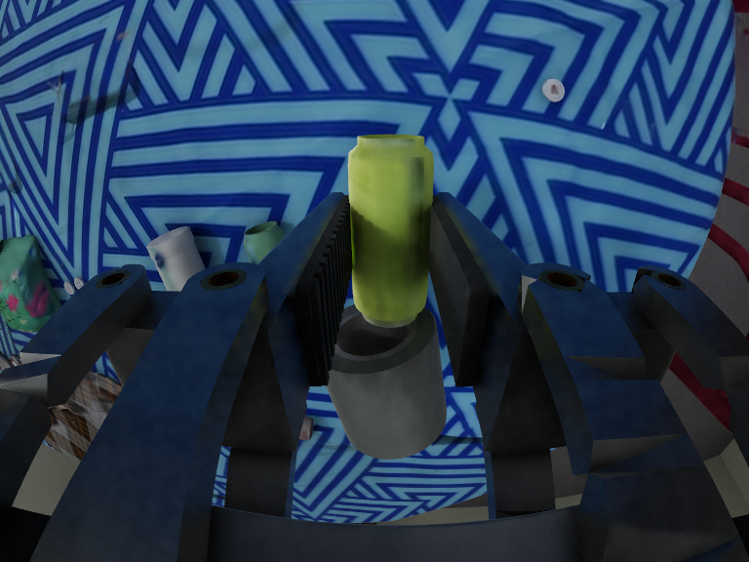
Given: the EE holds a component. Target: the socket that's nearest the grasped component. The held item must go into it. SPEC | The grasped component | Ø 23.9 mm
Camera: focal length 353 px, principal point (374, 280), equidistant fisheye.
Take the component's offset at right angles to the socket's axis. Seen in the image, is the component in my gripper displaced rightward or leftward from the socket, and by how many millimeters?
Rightward, 6.9 mm

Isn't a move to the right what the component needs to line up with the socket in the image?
No

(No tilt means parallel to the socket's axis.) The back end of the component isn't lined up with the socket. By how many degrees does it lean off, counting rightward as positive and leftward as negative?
+11°

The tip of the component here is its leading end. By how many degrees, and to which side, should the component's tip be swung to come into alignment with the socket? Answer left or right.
11 degrees, right

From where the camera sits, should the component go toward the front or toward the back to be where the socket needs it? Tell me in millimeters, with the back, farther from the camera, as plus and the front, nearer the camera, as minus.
-4.6 mm

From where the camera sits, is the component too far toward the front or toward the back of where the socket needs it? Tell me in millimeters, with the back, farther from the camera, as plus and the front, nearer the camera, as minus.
+4.6 mm

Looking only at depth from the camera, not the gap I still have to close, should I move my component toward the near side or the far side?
Toward the near side.
